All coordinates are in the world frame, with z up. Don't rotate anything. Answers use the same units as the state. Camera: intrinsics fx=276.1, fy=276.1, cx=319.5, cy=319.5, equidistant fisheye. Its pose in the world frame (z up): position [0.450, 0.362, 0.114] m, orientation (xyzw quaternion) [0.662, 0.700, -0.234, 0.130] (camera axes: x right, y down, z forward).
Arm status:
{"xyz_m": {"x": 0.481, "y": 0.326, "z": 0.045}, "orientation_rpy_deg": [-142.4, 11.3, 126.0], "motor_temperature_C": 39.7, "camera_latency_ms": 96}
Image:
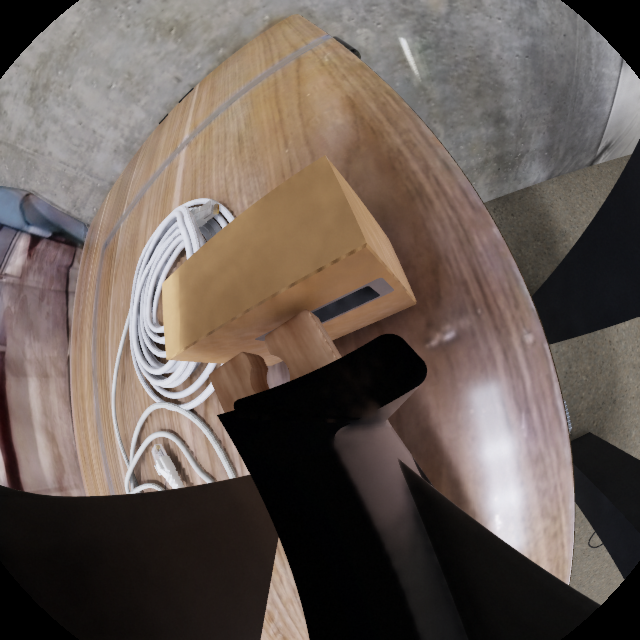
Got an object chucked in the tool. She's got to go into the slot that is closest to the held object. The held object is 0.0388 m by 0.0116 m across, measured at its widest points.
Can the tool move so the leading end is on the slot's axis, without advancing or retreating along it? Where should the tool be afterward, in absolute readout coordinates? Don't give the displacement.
{"x": 0.474, "y": 0.341, "z": 0.031}
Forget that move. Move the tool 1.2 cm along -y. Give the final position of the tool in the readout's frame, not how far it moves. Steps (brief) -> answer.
Now at {"x": 0.481, "y": 0.326, "z": 0.045}
Move by {"x": 0.000, "y": -0.012, "z": 0.000}
x: 0.481 + 0.000 = 0.481
y: 0.326 - 0.012 = 0.314
z: 0.045 + 0.000 = 0.045
Answer: {"x": 0.481, "y": 0.314, "z": 0.045}
